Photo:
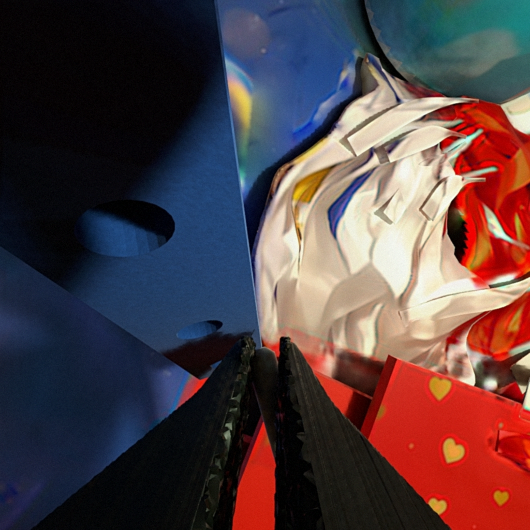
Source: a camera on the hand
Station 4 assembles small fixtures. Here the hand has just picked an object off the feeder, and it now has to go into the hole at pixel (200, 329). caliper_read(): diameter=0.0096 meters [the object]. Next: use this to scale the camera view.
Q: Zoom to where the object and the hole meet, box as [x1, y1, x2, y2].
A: [140, 270, 350, 480]
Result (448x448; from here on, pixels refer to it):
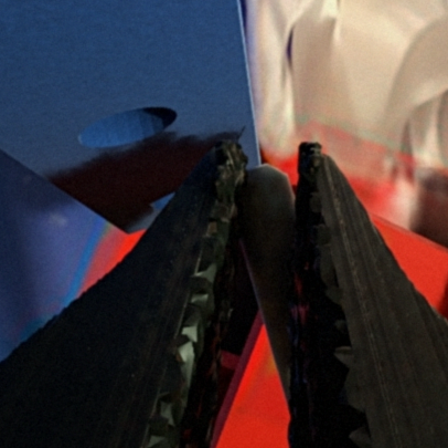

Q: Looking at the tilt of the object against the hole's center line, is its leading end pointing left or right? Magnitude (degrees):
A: Left, 1 deg

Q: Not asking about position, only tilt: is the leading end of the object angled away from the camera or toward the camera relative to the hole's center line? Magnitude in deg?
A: Toward, 17 deg

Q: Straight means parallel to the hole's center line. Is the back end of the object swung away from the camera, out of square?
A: Yes

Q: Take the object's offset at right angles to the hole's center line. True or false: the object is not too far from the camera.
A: False

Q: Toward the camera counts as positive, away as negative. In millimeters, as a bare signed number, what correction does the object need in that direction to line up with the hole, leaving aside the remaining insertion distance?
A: 16
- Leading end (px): x=252, y=168
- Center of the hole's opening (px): x=128, y=127
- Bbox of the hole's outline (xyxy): [78, 106, 177, 147]
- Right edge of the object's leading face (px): x=277, y=160
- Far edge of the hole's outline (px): x=135, y=141
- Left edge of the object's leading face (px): x=228, y=176
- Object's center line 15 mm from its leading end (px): x=281, y=268
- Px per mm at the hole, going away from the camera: 2.5
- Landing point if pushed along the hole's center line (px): x=240, y=129
